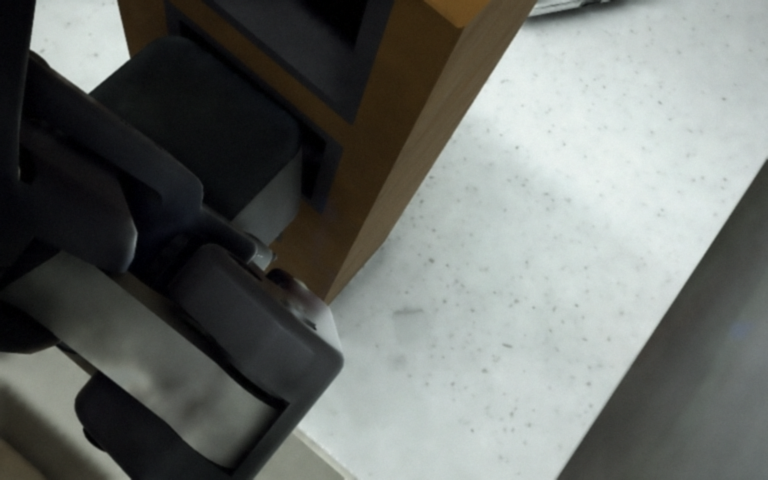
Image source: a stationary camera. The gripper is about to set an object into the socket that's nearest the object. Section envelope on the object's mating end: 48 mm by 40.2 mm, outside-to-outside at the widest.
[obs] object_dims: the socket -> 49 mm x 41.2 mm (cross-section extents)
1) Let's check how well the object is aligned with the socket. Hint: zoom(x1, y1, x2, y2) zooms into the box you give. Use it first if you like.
zoom(60, 0, 390, 330)
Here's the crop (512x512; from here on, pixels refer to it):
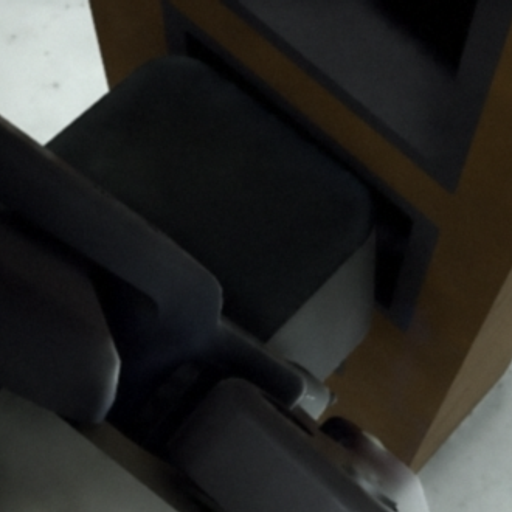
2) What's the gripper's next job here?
Roll the object 5.3° clockwise, as seen from its back end. Then slide it straight in.
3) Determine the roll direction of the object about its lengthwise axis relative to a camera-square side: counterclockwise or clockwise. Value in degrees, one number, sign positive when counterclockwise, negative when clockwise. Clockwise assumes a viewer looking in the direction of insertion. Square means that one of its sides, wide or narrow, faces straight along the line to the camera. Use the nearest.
23.0
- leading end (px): [292, 183]
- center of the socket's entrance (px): [295, 181]
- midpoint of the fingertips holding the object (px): [153, 332]
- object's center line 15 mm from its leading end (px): [232, 239]
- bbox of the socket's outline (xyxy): [184, 27, 415, 311]
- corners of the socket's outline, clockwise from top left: [184, 27], [415, 220], [389, 311], [197, 149]
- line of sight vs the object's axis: 69.6°
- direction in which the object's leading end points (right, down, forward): [0.62, -0.70, 0.36]
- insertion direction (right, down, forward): [0.62, -0.70, 0.35]
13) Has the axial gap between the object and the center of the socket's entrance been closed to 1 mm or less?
yes
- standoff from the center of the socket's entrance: 0.8 mm
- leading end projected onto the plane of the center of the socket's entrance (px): [295, 180]
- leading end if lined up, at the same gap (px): [292, 184]
